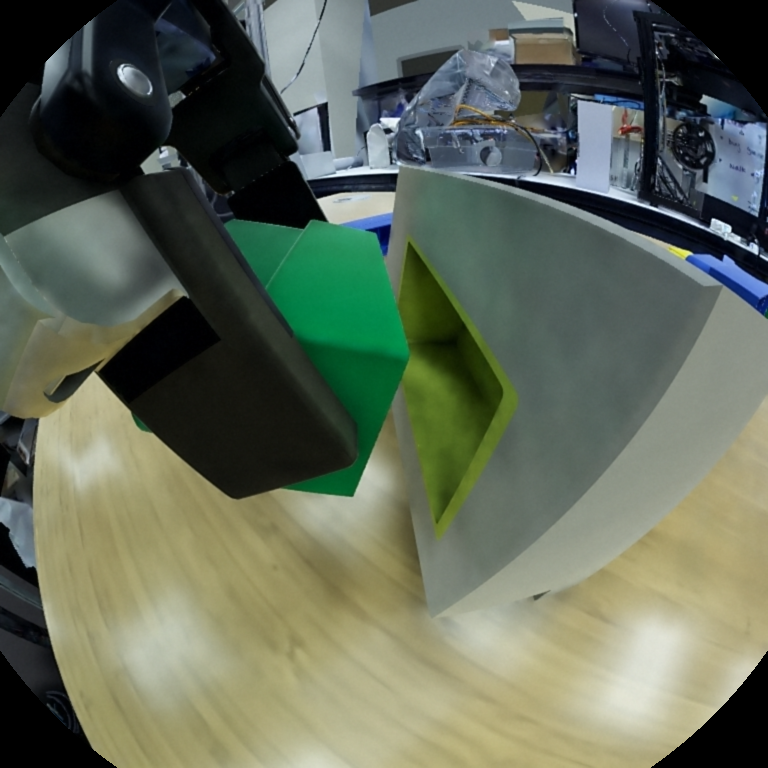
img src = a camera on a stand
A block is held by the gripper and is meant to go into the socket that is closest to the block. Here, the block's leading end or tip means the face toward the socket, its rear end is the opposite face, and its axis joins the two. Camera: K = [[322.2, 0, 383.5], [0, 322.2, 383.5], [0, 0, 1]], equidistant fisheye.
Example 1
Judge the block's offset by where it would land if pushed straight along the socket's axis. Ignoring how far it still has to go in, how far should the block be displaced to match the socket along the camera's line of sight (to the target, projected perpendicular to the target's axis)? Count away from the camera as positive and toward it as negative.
+1.6 mm
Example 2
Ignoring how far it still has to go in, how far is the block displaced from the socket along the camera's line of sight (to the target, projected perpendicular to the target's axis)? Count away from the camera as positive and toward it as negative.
-1.6 mm
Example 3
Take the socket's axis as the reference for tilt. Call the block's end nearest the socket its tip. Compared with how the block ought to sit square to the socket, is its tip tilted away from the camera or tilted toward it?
Away from the camera
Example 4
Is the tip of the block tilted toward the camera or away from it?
away
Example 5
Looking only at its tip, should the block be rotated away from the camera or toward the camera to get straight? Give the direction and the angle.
Toward the camera, 4°
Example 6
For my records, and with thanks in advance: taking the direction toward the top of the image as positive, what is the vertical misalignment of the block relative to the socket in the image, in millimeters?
+4.2 mm
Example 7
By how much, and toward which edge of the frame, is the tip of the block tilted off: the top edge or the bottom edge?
9° toward the bottom edge
